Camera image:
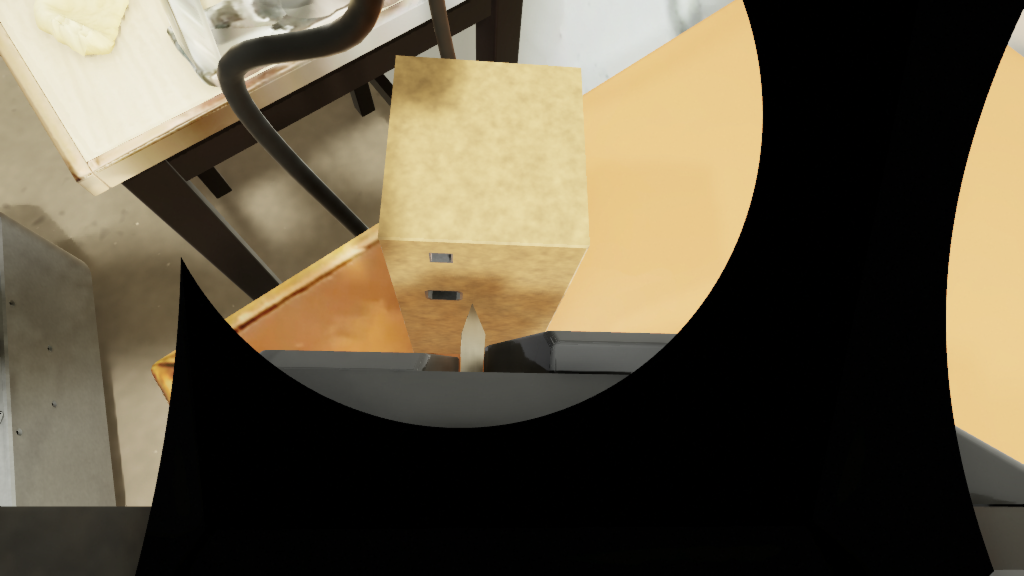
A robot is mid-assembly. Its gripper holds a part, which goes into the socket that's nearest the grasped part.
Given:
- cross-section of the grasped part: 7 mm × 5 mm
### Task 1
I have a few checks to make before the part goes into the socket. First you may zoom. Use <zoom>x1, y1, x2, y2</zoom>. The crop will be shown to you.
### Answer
<zoom>400, 250, 540, 390</zoom>
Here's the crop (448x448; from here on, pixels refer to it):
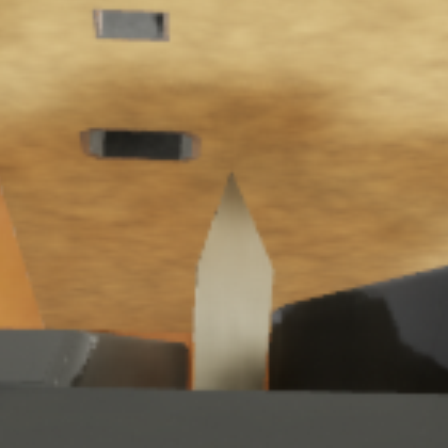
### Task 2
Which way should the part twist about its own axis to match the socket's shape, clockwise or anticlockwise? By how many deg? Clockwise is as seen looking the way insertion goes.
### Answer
7.8 degrees anticlockwise
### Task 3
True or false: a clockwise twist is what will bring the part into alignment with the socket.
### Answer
False
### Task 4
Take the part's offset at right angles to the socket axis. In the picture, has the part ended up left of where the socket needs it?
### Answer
No
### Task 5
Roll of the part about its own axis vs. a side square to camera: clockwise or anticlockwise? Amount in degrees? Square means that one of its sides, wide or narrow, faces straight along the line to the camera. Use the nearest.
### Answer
8.5 degrees clockwise
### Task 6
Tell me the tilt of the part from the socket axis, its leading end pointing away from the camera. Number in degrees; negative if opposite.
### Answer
-0.1
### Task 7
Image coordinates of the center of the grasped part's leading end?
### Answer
(231, 171)
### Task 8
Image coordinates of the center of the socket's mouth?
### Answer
(140, 145)
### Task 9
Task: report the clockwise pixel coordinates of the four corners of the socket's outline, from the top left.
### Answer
(87, 130), (191, 133), (191, 159), (91, 156)
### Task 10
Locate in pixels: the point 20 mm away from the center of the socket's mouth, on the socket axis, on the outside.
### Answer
(128, 393)
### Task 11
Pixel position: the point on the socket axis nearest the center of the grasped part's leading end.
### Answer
(139, 168)
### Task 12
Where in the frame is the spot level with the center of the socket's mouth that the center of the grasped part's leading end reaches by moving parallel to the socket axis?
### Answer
(232, 148)
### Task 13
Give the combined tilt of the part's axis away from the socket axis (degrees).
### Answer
0.4
